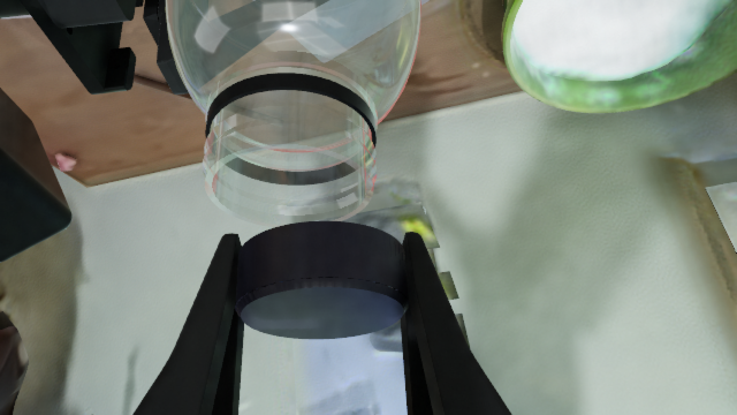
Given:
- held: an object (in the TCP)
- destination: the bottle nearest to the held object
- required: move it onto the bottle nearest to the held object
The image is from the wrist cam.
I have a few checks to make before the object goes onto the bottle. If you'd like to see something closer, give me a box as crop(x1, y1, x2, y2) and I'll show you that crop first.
crop(110, 40, 470, 400)
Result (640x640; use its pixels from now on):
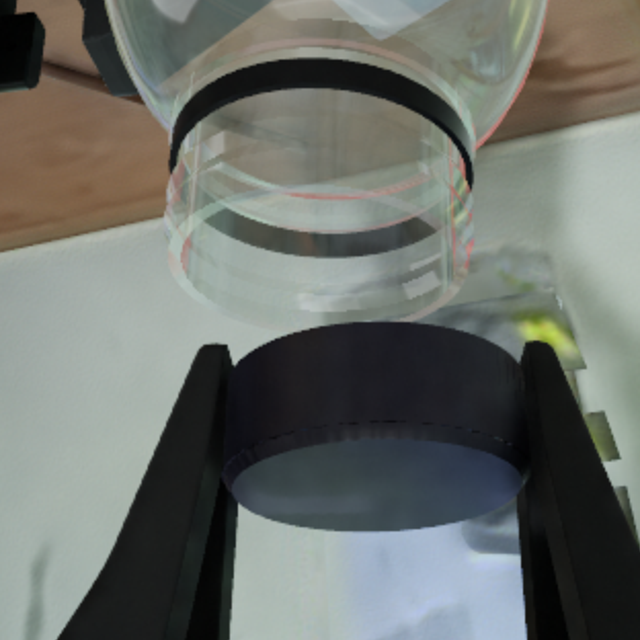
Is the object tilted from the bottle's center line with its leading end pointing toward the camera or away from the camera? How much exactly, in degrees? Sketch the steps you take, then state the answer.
Leading end at [377, 388]
10 mm back along its center line: [378, 461]
If it were straight, that would be at [376, 461]
The difference has a component of 0.2 px toward the camera
At about 2.65 px/mm, that's 0.2 / 2.65 = 0.1 mm
Its back end leans asin(0.1 / 10) = 1° that way, so its leading end points away from the camera
Answer: 1° away
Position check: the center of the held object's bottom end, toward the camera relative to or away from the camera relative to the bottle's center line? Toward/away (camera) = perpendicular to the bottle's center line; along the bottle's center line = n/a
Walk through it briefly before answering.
Leading end at [377, 388], bottle at [320, 270]
Gap along the axis ≈ 9.6 mm
Pushed straight on, it lands at [378, 324]
Its miss has a component of 52.5 px away from the camera
Scale that way ≈ 3.66 px/mm
Offset = 52.5 / 3.66 = 14.3 mm
Answer: away
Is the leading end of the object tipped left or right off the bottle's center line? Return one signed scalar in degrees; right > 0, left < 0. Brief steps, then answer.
Leading end at [377, 388]
10 mm back along its center line: [378, 461]
If it were straight, that would be at [376, 461]
The difference has a component of 1.6 px right
At about 7.89 px/mm, that's 1.6 / 7.89 = 0.2 mm
Its back end leans asin(0.2 / 10) = 1° that way, so its leading end points left
Answer: -1
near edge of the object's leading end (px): [383, 320]
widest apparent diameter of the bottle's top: 302 px
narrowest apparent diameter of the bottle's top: 149 px
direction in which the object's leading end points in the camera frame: [-0.05, -0.88, 0.48]
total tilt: 1°
